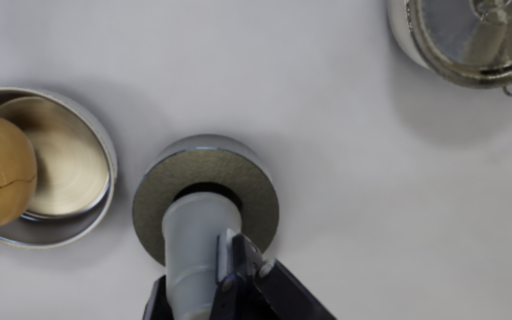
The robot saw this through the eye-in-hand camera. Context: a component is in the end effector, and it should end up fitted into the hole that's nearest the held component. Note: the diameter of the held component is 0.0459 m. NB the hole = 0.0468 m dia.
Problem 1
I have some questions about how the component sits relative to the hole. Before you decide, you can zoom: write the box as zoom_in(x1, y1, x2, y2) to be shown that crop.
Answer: zoom_in(100, 130, 290, 320)
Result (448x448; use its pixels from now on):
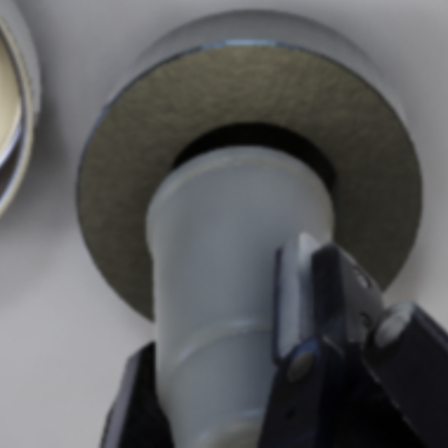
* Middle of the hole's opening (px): (252, 205)
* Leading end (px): (240, 218)
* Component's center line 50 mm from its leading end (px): (253, 376)
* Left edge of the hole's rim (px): (160, 197)
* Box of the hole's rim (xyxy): [160, 121, 342, 283]
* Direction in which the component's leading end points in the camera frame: [-0.17, -0.50, 0.85]
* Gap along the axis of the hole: 0.007 m
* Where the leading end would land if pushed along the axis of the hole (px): (242, 205)
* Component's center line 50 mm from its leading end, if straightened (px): (226, 340)
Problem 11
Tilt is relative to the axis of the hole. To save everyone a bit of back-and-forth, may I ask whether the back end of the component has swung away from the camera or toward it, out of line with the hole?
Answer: Away
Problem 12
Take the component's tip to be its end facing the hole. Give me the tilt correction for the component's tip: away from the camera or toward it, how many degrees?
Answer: Away from the camera, 11°
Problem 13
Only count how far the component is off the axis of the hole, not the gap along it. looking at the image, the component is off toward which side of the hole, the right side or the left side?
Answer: the left side
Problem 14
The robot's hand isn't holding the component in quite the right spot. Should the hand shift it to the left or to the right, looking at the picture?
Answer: It should shift it to the right.
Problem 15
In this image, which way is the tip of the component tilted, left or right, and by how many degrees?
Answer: Left, 7 degrees
